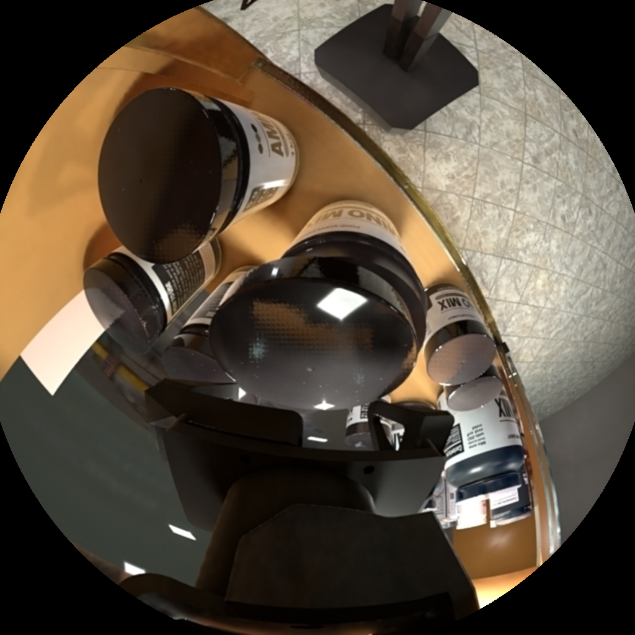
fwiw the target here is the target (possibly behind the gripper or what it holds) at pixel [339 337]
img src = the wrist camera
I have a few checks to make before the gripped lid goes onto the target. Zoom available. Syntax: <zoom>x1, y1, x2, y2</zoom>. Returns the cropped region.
<zoom>160, 180, 550, 570</zoom>
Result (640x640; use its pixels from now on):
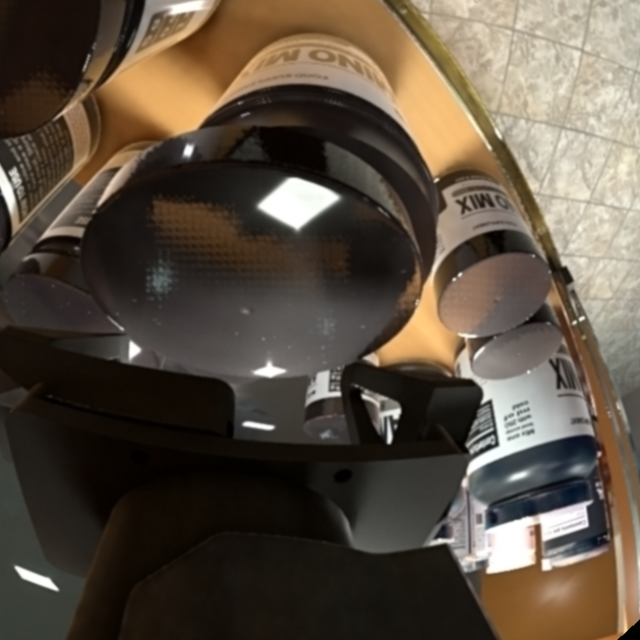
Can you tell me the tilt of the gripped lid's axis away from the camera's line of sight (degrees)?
51°
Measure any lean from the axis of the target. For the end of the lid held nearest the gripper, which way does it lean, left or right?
right
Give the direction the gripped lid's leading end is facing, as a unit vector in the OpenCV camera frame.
[0.07, -0.69, 0.72]
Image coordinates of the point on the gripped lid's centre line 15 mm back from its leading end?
(247, 300)
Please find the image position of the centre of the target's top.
(295, 258)
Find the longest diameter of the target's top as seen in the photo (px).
278 px
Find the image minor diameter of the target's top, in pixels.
212 px
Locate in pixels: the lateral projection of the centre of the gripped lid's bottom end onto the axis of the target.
(292, 276)
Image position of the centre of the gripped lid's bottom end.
(251, 268)
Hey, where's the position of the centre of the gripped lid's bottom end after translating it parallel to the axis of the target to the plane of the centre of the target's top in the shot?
(256, 250)
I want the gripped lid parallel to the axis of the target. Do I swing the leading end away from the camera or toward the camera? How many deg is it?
Away, 5°
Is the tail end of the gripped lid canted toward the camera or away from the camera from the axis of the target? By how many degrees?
Away, 5°
